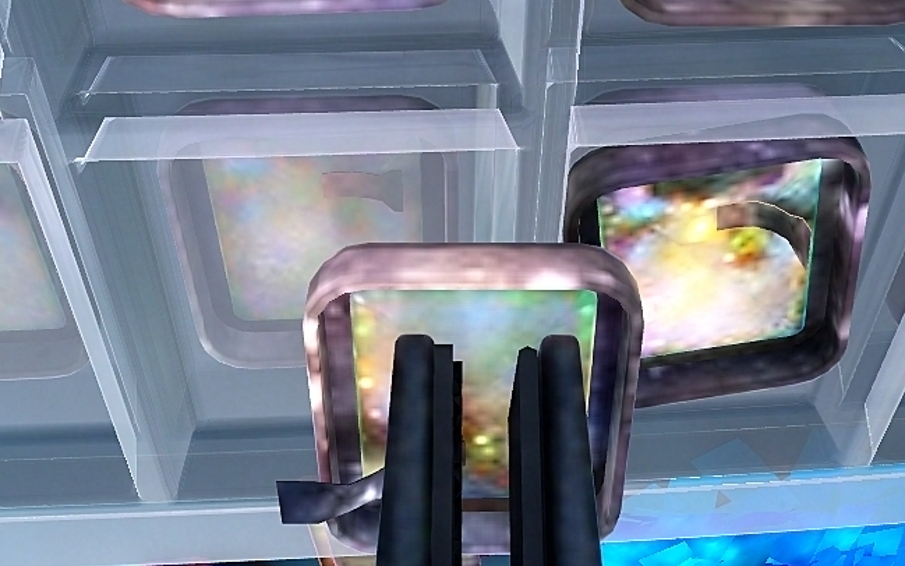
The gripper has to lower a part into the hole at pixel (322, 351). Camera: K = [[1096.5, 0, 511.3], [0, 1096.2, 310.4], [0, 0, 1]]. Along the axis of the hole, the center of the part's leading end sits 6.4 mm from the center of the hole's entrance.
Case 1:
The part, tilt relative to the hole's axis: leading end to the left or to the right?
right
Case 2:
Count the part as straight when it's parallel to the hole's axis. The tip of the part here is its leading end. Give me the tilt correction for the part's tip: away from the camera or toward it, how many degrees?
Toward the camera, 9.2°
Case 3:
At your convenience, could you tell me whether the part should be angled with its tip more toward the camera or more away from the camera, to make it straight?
Toward
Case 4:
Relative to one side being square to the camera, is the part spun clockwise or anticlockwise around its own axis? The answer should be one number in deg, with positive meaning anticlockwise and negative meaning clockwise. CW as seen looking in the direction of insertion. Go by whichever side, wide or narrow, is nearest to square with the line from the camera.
-1.1
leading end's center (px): (473, 384)
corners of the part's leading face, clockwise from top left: (307, 236), (638, 237), (608, 504), (334, 507)
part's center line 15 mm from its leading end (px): (474, 466)
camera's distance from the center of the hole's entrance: 14.7 cm
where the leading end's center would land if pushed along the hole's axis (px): (470, 347)
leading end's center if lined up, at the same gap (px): (321, 388)
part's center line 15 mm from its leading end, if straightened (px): (481, 479)
